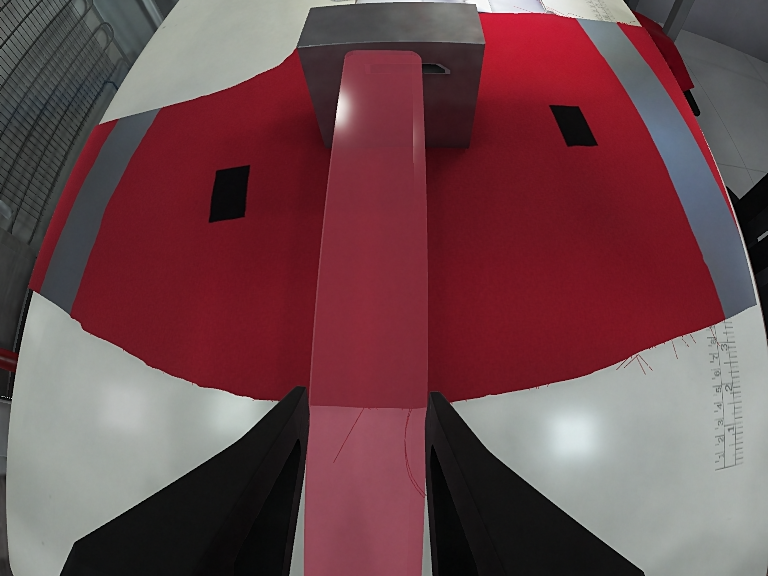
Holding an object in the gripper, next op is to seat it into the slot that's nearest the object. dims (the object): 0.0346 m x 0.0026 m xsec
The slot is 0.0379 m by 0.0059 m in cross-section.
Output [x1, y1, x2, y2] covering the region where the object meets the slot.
[170, 0, 580, 410]
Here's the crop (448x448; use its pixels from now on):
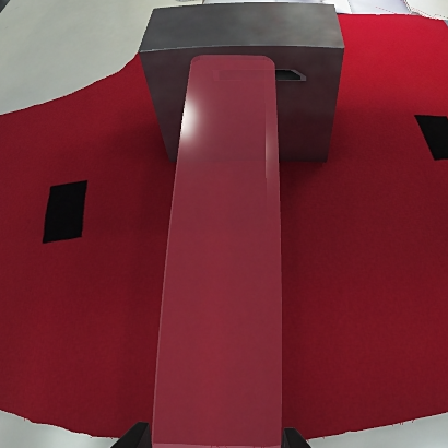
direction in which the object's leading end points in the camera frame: [0.03, -0.95, 0.32]
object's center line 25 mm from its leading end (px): (231, 95)
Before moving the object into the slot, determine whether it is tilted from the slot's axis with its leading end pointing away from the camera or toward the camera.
toward
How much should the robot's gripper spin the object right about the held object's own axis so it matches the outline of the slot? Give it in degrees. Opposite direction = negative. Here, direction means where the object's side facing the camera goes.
-3
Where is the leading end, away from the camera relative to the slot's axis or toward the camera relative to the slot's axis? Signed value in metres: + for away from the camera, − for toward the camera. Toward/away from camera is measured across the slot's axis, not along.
-0.0156
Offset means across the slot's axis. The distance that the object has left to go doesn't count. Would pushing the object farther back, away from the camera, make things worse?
No
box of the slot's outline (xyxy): [217, 69, 300, 80]
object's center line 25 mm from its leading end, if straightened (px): (230, 93)
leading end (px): (233, 57)
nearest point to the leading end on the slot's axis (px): (259, 85)
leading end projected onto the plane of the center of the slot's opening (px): (234, 46)
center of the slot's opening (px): (259, 74)
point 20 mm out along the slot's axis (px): (259, 102)
